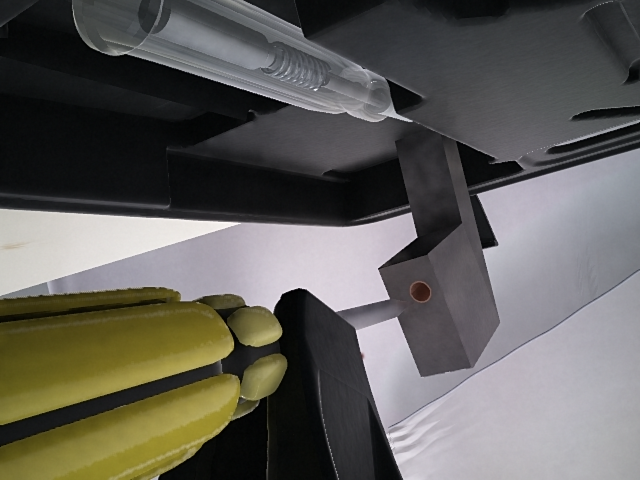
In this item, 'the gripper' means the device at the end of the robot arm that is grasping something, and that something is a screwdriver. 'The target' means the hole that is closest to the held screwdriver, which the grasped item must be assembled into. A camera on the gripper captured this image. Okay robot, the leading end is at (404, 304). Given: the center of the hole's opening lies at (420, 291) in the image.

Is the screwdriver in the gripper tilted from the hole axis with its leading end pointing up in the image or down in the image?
Down

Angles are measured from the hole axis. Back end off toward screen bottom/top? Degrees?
Toward screen top, 17°

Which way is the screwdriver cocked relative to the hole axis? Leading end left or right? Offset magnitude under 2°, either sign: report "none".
Left

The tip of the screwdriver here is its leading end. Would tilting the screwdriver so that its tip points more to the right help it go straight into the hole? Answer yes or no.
yes

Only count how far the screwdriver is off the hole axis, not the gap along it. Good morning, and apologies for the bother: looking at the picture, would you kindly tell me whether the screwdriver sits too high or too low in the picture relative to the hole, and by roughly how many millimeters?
Too low, by 2.1 mm

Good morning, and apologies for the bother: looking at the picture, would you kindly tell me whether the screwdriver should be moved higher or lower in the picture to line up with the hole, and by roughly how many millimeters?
Higher, by 2.1 mm

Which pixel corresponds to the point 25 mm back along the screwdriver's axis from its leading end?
(376, 312)

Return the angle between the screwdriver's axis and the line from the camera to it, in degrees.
16

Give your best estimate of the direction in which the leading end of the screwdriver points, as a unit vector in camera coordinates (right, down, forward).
[0.39, 0.01, 0.92]

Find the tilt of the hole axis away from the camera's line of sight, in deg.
28

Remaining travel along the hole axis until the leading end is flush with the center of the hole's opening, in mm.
6.1 mm

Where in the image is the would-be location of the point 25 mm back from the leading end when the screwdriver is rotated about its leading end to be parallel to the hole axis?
(369, 340)

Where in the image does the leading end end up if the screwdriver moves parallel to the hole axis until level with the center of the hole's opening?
(412, 297)
